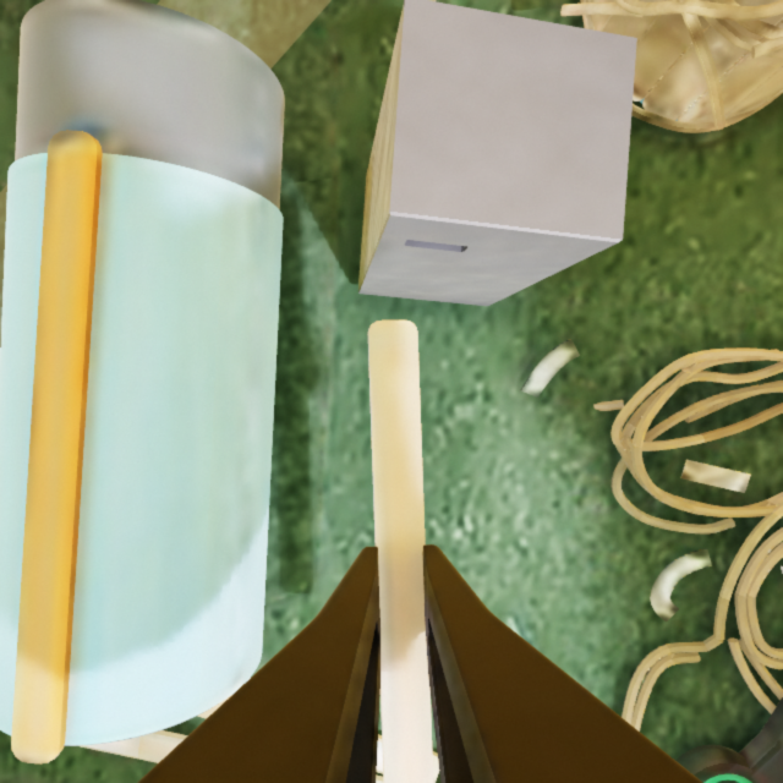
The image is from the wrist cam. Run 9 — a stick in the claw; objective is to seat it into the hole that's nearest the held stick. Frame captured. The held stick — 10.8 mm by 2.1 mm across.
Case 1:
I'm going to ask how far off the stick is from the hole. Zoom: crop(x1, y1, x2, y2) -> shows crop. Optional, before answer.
crop(210, 170, 540, 500)
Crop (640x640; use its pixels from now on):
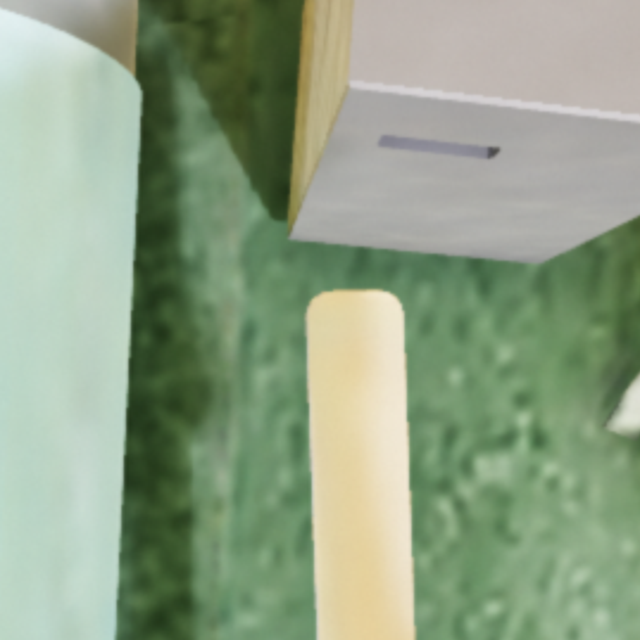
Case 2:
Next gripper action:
Tilt the stick's rear end 6° to the left, pivoting on its leading end. Move the stick 8.2 mm to the right and 2.3 mm nearer to the camera. Then slide it straight in.
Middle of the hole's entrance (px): [438, 147]
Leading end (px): [353, 291]
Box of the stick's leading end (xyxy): [307, 289, 400, 293]
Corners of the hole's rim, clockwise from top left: [382, 134], [502, 148], [491, 159], [375, 146]
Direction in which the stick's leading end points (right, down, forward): [-0.03, -1.00, 0.00]
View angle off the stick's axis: 82°
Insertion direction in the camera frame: [0.07, -1.00, 0.00]
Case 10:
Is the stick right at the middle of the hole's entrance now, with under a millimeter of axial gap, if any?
No
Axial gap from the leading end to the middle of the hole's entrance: 16.1 mm
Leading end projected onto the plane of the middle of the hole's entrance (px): [364, 148]
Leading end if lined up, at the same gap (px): [427, 293]
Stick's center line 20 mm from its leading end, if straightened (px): [340, 469]
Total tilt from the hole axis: 6°
